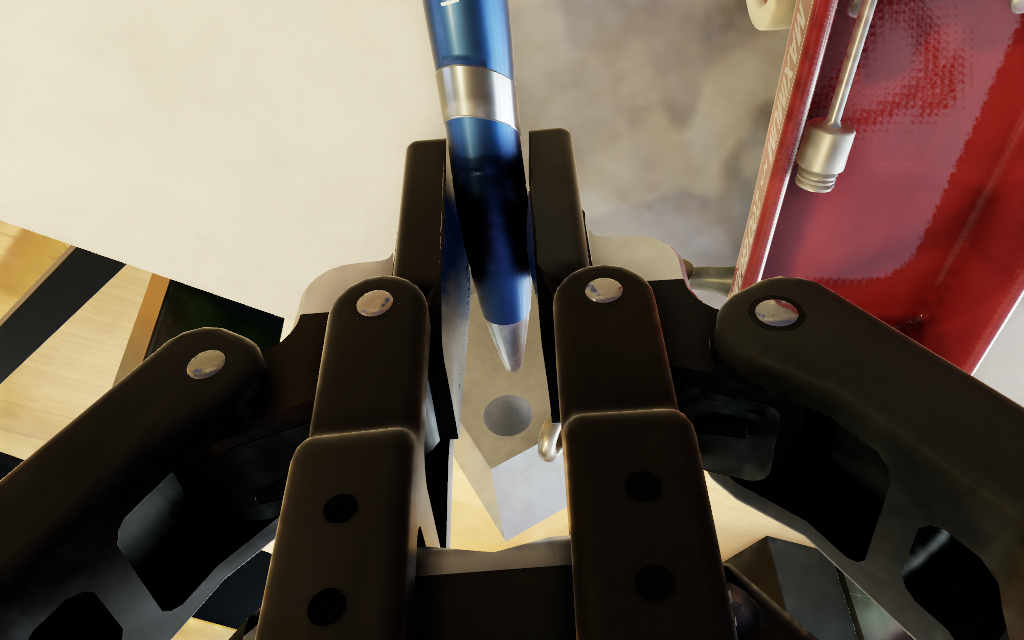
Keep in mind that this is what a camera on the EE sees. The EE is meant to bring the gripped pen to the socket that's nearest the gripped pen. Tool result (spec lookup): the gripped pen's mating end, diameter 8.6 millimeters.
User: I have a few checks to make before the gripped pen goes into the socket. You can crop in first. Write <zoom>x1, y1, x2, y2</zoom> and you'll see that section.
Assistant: <zoom>400, 190, 700, 490</zoom>
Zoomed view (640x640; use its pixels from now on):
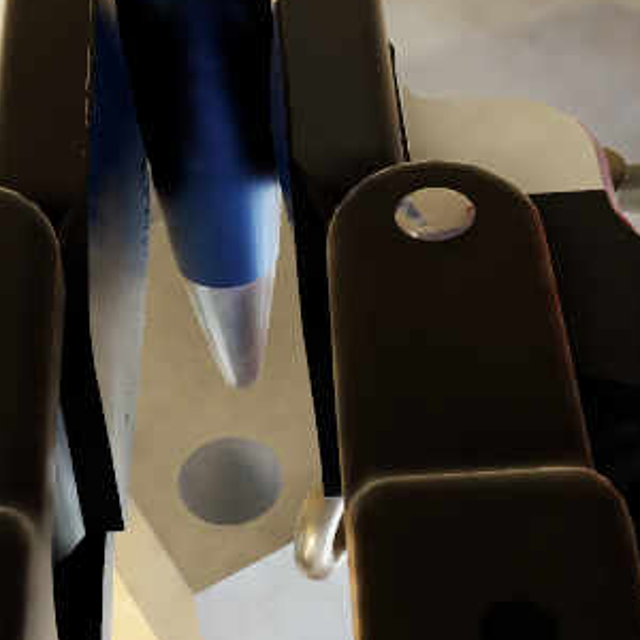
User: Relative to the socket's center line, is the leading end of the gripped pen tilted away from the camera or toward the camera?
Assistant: Toward
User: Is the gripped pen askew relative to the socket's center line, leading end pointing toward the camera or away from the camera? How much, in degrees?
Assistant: 6 deg toward
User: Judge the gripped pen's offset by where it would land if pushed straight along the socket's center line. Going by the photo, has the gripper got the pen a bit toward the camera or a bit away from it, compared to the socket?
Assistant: A bit toward the camera, 4 mm.
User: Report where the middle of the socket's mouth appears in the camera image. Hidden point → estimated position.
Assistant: (230, 480)
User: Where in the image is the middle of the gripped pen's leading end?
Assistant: (242, 379)
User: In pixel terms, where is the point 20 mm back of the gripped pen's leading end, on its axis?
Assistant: (220, 207)
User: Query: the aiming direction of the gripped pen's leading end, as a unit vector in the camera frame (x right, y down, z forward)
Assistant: [0.09, 0.72, 0.69]
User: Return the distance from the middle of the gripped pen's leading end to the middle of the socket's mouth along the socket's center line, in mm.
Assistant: 20
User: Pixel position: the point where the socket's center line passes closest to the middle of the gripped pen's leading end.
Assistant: (209, 352)
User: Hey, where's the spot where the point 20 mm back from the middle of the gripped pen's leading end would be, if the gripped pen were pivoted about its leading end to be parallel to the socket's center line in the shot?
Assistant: (220, 224)
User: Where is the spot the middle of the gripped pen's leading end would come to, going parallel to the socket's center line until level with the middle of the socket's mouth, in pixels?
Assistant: (260, 506)
